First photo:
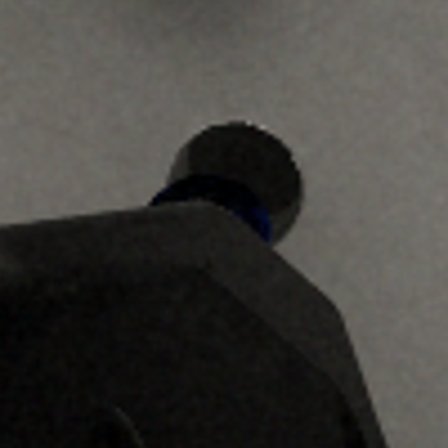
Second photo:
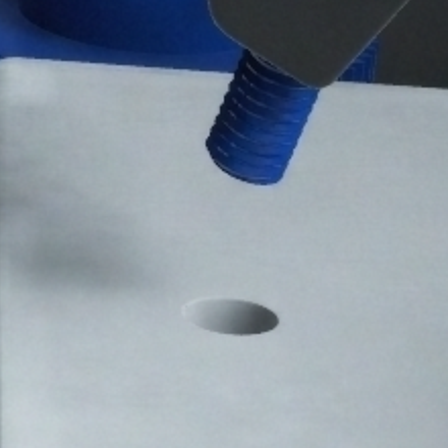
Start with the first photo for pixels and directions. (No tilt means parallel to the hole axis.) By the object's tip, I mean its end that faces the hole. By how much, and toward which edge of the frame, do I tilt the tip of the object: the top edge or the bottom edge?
18° toward the bottom edge
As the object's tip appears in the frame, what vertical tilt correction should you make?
Tip tilted down
